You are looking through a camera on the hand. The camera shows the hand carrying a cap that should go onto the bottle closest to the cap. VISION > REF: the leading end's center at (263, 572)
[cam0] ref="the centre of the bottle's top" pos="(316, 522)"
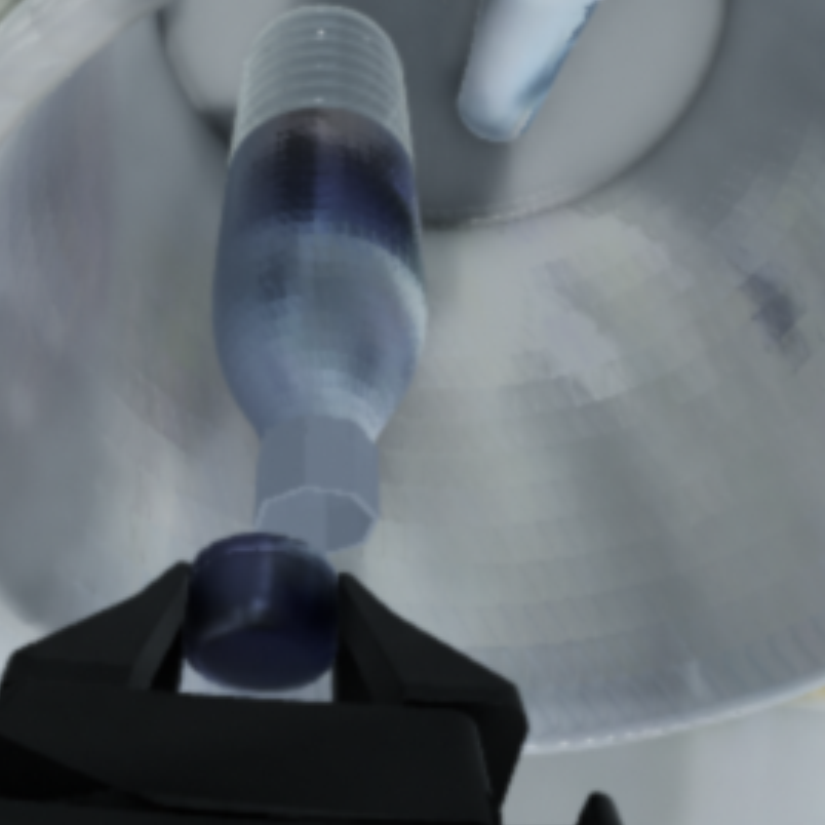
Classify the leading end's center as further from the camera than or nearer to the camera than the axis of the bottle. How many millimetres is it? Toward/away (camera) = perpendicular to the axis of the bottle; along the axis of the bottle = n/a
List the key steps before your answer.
Leading end at (263, 572), bottle at (316, 522)
Gap along the axis ≈ 9.4 mm
Pushed straight on, it lands at (265, 537)
Its miss has a component of 16.5 px further from the camera
Scale that way ≈ 2.34 px/mm
Offset = 16.5 / 2.34 = 7.1 mm
Answer: further, 7.1 mm
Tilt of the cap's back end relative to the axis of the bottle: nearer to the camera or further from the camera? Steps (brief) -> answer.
If it were straight, the cap would be seen about 60° from end-on
It's seen about 54° from end-on
Its back end leans 60 - 54 = 6° nearer to the camera, so its leading end points further from the camera
Answer: nearer
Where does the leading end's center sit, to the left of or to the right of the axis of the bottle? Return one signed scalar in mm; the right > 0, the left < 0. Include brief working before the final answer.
Leading end at (263, 572), bottle at (316, 522)
Gap along the axis ≈ 9.4 mm
Pushed straight on, it lands at (265, 537)
Its miss has a component of 50.6 px to the left
Scale that way ≈ 4.3 px/mm
Offset = 50.6 / 4.3 = 11.8 mm
Answer: -11.8
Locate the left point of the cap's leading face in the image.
(191, 569)
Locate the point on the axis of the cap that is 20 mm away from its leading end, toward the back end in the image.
(259, 646)
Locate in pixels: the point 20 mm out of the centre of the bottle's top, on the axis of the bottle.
(315, 599)
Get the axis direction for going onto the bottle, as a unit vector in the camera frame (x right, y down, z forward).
[0.01, -0.87, 0.50]
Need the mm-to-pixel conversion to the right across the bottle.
4.4
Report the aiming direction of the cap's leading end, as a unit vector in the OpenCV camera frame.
[0.02, -0.81, 0.58]
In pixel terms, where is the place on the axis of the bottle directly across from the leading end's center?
(315, 558)
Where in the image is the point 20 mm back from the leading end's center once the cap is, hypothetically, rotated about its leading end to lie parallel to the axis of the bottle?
(260, 650)
